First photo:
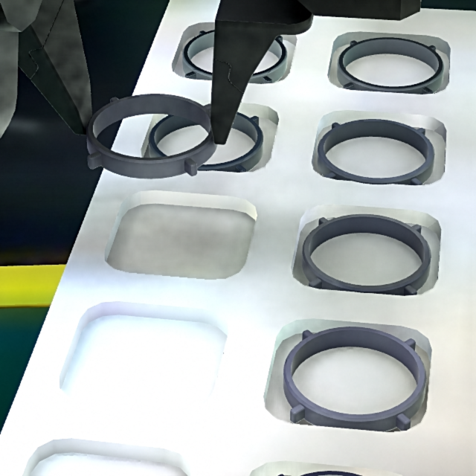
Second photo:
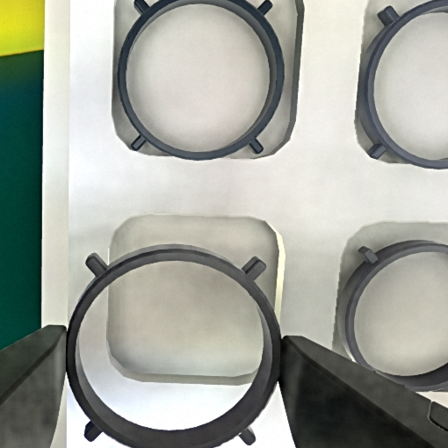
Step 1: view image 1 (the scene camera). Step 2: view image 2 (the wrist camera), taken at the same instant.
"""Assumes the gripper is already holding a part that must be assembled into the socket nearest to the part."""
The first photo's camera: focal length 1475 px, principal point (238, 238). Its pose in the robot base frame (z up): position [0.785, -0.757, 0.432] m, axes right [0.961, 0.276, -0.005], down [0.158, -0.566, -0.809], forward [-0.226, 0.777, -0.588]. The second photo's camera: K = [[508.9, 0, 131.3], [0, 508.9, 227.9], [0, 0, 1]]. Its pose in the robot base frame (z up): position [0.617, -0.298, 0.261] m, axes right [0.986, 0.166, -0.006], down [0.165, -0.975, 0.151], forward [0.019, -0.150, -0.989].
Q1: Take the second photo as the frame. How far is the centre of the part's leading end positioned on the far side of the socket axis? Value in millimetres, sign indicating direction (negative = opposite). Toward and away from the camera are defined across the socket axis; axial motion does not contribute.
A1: -3.9
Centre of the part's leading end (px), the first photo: (152, 143)
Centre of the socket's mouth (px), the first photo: (181, 233)
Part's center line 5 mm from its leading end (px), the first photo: (152, 131)
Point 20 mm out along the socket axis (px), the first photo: (180, 188)
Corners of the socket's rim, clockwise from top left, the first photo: (126, 188), (261, 198), (241, 282), (96, 270)
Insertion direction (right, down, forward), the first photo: [0.01, 0.81, 0.59]
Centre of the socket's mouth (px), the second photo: (193, 301)
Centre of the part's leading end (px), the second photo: (171, 344)
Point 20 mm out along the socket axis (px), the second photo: (202, 323)
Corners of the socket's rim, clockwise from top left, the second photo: (108, 210), (288, 216), (274, 387), (104, 381)
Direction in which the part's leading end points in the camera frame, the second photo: [0.00, -0.14, 0.99]
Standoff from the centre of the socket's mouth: 37.5 mm
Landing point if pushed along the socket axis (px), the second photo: (162, 296)
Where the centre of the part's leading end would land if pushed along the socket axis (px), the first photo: (156, 229)
